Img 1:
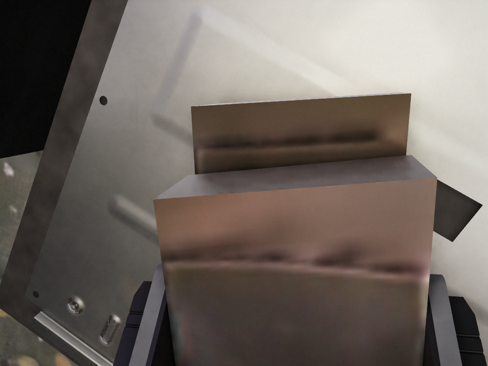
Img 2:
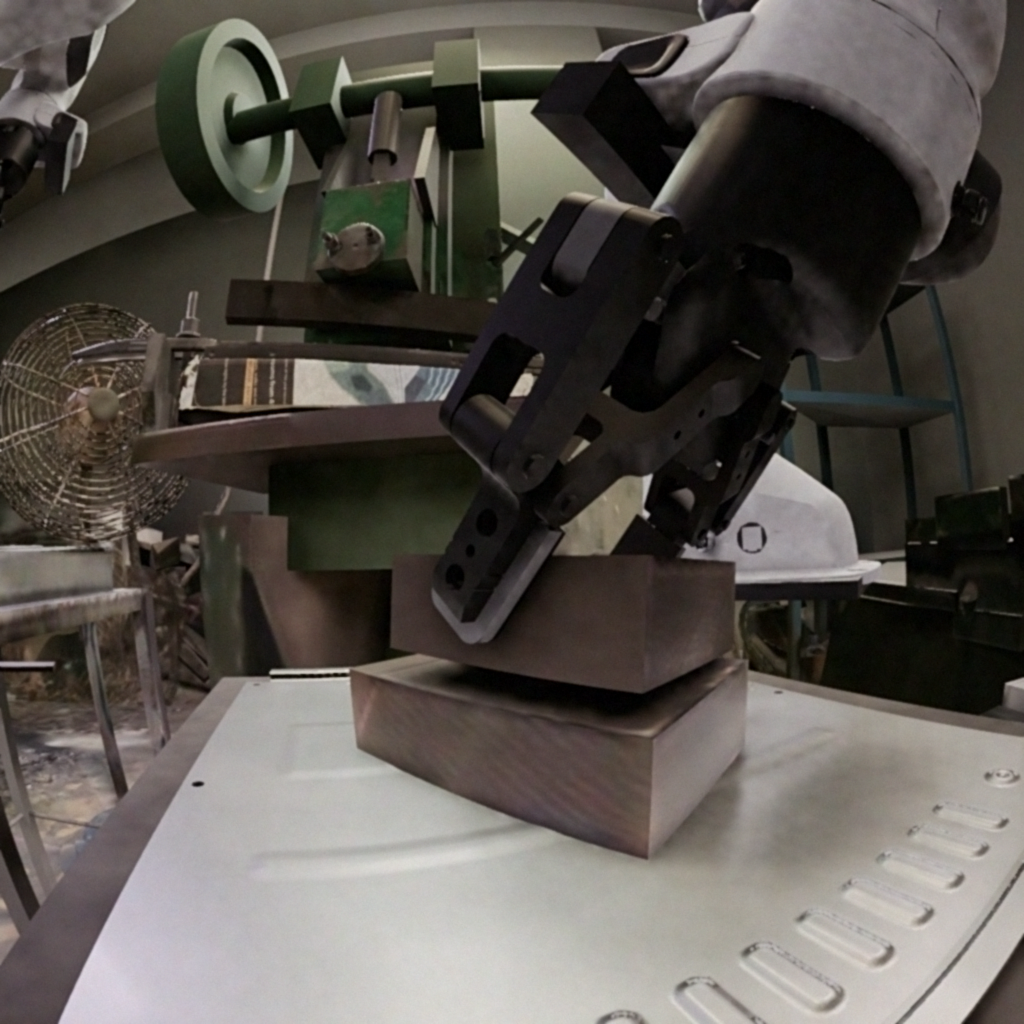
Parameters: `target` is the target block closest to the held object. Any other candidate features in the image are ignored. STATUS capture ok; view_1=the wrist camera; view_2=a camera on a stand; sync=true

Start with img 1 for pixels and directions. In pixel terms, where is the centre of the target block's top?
(292, 253)
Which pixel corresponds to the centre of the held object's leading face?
(295, 278)
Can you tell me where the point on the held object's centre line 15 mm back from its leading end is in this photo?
(291, 301)
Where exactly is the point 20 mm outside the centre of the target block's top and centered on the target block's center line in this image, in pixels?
(282, 278)
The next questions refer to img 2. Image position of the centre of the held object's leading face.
(561, 652)
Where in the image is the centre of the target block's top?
(541, 670)
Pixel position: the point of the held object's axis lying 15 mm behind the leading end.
(563, 606)
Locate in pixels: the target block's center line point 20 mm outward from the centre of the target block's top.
(539, 610)
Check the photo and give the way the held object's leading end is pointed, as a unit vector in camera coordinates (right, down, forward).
[-0.03, 0.99, -0.11]
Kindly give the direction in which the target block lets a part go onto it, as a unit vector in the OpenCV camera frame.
[0.04, 1.00, -0.07]
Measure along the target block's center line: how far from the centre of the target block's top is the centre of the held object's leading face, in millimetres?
6 mm
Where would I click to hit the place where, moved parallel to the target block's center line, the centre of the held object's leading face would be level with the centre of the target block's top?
(562, 671)
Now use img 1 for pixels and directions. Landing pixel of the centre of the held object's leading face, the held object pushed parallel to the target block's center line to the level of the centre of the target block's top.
(297, 271)
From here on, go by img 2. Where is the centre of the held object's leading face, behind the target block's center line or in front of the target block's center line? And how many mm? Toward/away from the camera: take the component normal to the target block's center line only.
2 mm in front
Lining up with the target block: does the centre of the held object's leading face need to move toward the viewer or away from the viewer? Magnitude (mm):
2 mm away
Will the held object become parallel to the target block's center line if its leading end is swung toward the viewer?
no
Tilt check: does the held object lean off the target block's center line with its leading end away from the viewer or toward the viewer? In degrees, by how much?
3° toward
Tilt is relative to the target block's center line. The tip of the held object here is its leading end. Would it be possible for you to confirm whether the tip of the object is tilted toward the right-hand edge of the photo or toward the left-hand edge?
It is tilted toward the left-hand edge.
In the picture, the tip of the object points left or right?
left
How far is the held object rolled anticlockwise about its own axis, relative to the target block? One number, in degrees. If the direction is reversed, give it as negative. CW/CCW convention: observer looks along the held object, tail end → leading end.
1
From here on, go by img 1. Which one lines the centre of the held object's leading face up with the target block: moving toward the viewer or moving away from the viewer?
toward
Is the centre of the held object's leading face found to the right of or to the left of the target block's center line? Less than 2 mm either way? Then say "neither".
right
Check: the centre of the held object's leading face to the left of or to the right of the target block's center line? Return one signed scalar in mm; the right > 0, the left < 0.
4
